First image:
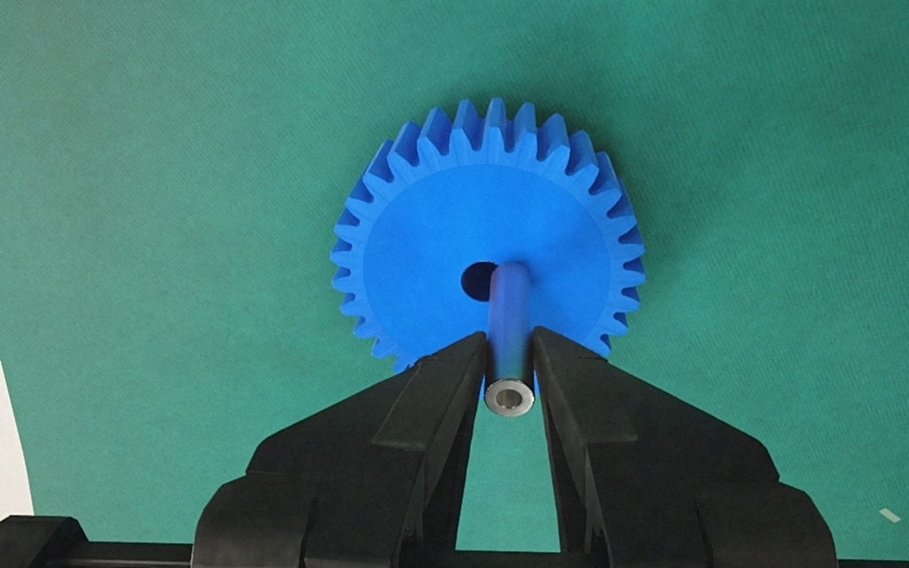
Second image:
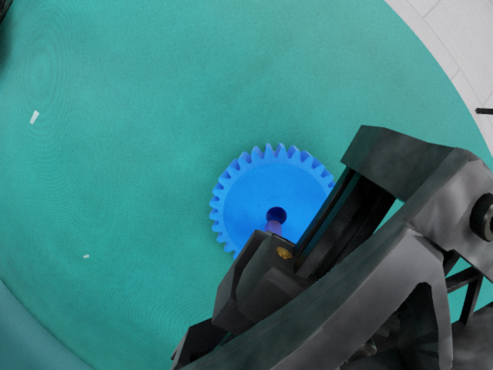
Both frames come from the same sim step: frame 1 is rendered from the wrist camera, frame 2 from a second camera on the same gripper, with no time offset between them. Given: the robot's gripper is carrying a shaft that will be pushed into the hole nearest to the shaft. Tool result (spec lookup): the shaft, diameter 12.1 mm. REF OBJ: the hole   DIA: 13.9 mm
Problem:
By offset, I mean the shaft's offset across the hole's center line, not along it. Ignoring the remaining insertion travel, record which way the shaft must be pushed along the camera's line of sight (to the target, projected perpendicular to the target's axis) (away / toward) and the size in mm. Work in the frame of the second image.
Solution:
Toward, 8 mm

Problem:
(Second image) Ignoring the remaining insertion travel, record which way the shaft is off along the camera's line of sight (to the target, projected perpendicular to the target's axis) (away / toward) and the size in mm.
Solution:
Away, 8 mm

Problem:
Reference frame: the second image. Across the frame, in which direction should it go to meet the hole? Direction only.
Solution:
right
